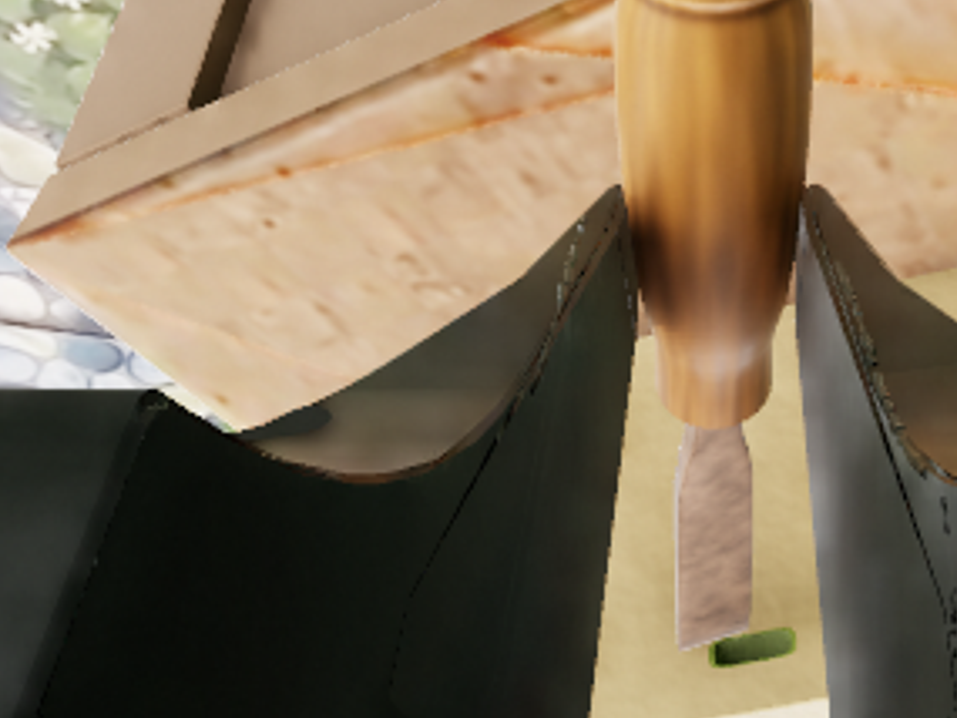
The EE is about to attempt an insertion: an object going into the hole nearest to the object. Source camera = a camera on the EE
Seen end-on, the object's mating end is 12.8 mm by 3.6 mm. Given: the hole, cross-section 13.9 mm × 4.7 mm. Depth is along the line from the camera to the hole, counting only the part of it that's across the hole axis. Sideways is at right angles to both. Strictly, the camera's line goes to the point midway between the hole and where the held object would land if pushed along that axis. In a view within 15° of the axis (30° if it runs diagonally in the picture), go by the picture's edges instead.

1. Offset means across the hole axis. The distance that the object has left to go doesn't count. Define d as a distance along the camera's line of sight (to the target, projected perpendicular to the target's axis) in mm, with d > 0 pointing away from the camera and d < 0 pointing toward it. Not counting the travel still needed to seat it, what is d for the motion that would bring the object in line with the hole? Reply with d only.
-2.9

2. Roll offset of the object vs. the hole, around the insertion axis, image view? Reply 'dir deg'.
ccw 16

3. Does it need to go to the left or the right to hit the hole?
right

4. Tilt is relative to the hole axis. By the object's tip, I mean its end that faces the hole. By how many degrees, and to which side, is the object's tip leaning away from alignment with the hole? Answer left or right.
14 degrees, left

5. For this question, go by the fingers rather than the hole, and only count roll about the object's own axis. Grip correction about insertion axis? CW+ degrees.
+20°

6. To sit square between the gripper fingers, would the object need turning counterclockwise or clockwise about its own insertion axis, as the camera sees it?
Clockwise

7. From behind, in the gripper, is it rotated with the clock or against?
against
